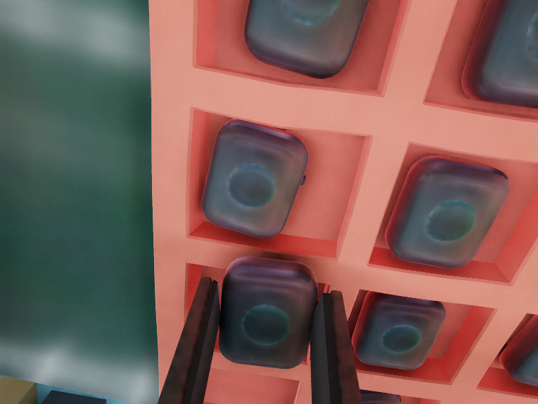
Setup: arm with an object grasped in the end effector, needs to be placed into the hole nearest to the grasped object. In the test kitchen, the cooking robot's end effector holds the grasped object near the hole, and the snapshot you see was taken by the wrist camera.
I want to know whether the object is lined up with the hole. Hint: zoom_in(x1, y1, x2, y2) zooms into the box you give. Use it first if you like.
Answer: zoom_in(210, 100, 510, 400)
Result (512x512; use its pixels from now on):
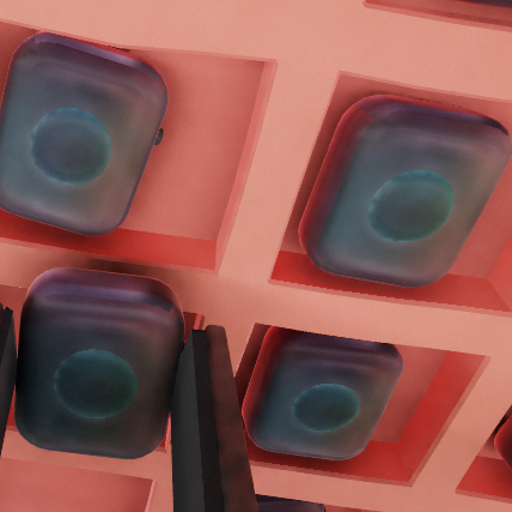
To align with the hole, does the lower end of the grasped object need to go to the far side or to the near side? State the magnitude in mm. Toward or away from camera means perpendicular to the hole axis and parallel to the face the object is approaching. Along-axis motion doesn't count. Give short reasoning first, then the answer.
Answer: Leading end at (97, 351), hole at (72, 371)
Gap along the axis ≈ 10.9 mm
Pushed straight in, it lands at (99, 323)
Its miss has a component of 51.2 px to the near side
Scale that way ≈ 2.69 px/mm
Offset = 51.2 / 2.69 = 19.0 mm
=> far side, 19.0 mm
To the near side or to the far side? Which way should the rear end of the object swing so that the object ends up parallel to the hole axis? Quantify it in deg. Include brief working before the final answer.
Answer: Leading end at (97, 351)
10 mm back along its center line: (95, 378)
If it were straight, that would be at (95, 381)
The difference has a component of 3.2 px to the near side
At about 3.12 px/mm, that's 3.2 / 3.12 = 1.0 mm
Its rear end leans asin(1.0 / 10) = 6° that way, so its leading end points to the far side
=> far side, 6°
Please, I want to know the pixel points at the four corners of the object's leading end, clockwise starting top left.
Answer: (30, 260), (186, 278), (157, 433), (18, 416)
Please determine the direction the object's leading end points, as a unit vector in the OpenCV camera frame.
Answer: [0.04, -0.29, 0.95]
